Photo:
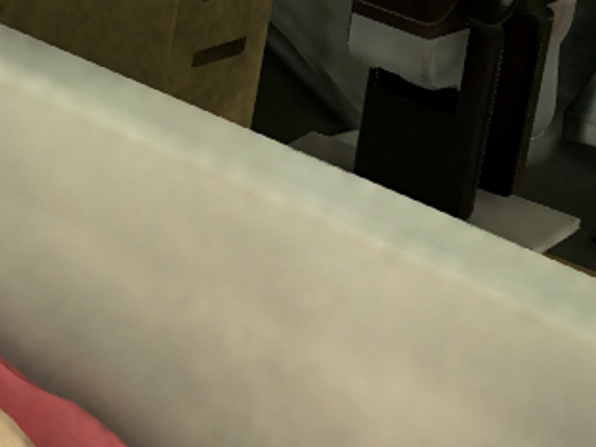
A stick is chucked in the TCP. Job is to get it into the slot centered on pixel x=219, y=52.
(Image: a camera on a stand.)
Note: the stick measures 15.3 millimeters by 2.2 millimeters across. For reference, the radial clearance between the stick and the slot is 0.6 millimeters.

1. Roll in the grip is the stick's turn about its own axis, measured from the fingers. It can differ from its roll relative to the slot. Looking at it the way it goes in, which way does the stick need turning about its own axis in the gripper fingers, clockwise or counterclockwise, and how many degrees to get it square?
7° clockwise
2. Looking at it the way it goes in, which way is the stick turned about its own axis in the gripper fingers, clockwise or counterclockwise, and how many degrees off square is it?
7° counterclockwise
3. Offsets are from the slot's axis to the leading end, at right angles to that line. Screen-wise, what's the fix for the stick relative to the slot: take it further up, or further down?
Take it further up on the screen.
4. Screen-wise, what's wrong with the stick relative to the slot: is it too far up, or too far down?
It's too far down on the screen.
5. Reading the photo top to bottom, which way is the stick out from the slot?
Toward the bottom
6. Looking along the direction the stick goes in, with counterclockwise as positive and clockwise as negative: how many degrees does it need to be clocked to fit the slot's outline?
-7°
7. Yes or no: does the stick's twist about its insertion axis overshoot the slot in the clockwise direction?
No
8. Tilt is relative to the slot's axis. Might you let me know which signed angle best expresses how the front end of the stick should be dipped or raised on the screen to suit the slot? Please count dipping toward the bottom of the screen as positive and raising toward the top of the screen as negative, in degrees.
-2°
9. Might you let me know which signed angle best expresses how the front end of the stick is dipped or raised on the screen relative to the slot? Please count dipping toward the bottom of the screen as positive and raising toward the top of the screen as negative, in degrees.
+2°
